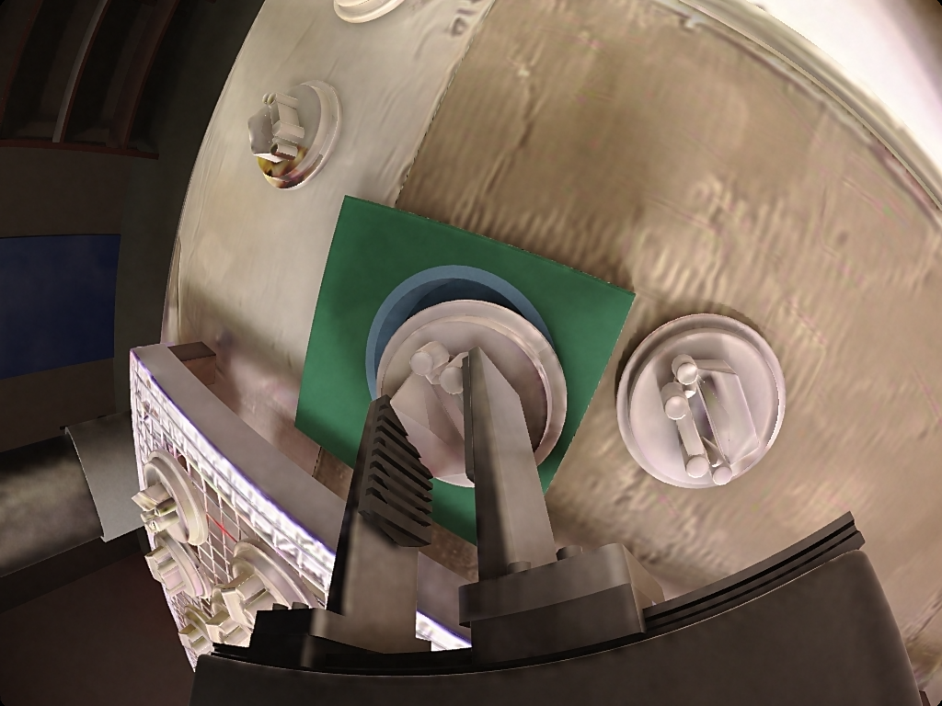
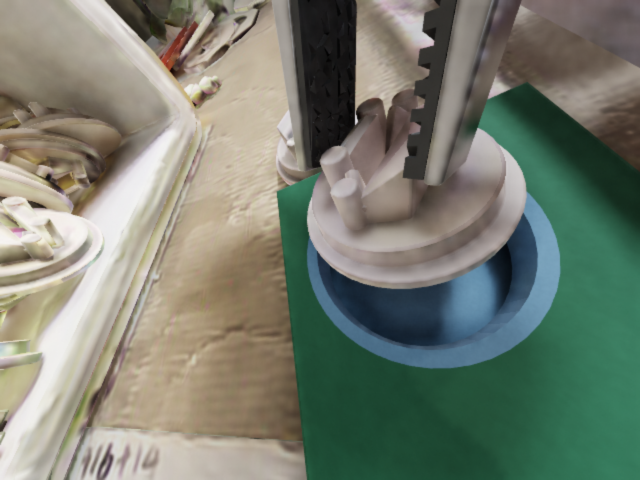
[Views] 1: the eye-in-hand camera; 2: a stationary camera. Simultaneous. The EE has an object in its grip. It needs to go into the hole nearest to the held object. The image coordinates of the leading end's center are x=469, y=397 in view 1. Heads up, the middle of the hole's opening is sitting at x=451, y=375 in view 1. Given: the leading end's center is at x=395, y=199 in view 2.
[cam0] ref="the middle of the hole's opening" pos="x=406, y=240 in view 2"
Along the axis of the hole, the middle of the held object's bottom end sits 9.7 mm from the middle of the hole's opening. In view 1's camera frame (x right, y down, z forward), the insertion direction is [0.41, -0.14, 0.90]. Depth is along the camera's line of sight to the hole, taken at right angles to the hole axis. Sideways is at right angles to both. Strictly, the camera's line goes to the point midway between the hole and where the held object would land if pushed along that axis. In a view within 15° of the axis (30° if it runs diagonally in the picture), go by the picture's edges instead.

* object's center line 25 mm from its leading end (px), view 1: x=447, y=422
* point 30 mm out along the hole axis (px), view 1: x=408, y=393
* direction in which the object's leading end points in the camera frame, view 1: [0.24, -0.20, 0.95]
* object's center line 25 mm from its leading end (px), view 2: x=383, y=138
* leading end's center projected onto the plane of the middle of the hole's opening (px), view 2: x=396, y=212
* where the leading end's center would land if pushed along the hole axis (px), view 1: x=479, y=390
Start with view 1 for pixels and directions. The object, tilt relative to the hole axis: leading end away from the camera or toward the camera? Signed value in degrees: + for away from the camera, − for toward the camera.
8
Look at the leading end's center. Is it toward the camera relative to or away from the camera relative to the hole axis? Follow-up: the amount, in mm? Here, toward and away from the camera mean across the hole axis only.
toward, 7.9 mm
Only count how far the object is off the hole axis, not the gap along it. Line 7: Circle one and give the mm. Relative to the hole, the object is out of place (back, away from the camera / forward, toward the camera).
Forward, toward the camera, 7.9 mm
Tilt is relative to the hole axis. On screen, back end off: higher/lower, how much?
Lower, 7°
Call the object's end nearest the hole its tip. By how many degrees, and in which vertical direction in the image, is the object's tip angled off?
7° up
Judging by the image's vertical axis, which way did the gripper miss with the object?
Down
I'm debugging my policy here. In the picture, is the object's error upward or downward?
Downward
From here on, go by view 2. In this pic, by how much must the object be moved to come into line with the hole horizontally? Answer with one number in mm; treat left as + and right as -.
-3.3 mm
